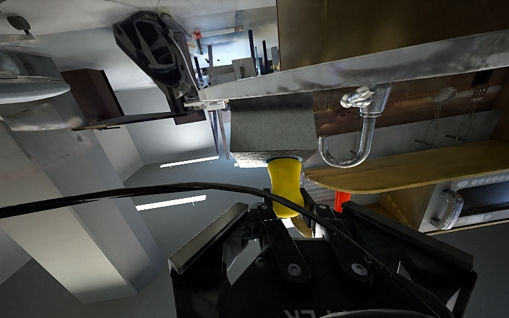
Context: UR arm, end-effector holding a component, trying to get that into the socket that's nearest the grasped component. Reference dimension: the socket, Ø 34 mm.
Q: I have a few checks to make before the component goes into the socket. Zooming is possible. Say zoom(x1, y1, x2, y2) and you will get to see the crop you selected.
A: zoom(220, 150, 320, 250)
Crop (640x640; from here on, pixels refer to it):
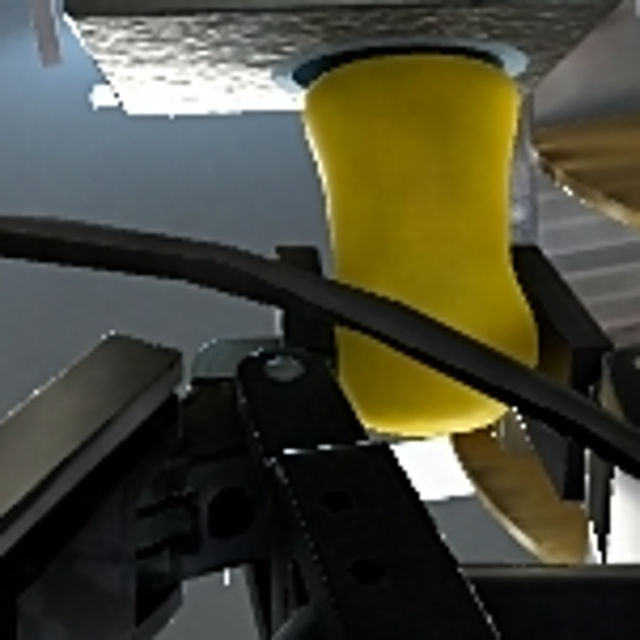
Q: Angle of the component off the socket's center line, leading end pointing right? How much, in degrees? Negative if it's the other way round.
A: 0
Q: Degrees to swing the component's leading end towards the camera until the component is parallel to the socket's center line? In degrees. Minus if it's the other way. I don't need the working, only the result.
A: 5
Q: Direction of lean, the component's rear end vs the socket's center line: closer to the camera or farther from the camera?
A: closer
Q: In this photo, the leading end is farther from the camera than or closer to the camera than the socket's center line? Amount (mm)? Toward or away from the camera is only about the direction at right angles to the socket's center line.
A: Can't tell exactly from this view: probably between 7.0 mm closer and 5.0 mm farther. I'd look again from closer, or from another side.
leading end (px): (406, 86)
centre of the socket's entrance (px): (395, 73)
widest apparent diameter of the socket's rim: 212 px
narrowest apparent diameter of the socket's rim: 52 px
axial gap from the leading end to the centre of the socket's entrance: 3.2 mm
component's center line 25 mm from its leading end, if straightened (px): (417, 246)
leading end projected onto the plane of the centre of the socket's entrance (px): (404, 67)
